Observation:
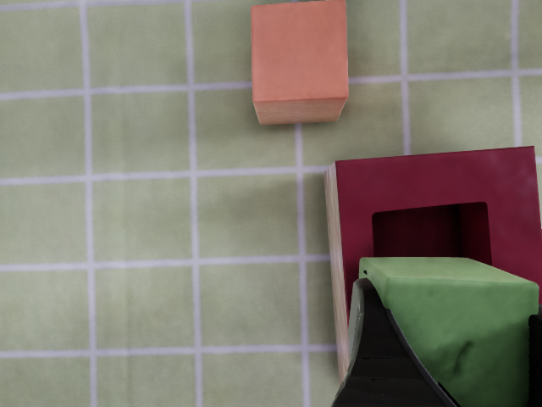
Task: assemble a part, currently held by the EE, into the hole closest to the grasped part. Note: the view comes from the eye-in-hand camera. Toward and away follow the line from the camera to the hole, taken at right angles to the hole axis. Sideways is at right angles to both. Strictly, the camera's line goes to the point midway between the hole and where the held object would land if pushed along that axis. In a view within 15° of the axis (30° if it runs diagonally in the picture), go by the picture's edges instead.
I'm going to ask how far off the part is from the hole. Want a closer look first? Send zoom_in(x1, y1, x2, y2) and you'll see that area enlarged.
zoom_in(200, 87, 520, 407)
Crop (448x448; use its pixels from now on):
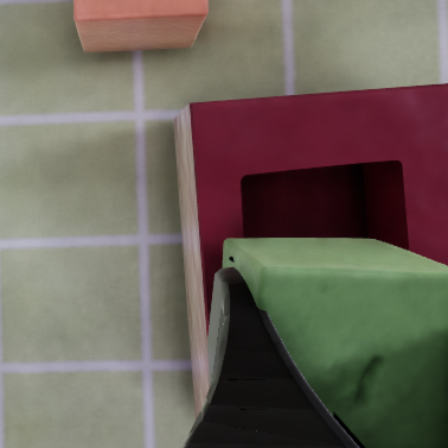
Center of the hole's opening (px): [325, 245]
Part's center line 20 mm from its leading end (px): [332, 340]
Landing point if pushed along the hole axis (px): [291, 307]
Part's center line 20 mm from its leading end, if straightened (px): [332, 340]
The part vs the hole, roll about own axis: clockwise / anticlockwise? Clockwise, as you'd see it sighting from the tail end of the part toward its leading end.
Clockwise
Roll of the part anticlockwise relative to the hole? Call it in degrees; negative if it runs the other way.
-6
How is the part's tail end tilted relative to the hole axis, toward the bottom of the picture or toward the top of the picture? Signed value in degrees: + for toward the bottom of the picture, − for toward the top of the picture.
0
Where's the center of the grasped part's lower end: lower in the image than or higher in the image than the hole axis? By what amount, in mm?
Lower, 16.7 mm
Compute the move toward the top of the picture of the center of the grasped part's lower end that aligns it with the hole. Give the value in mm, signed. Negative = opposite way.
16.7
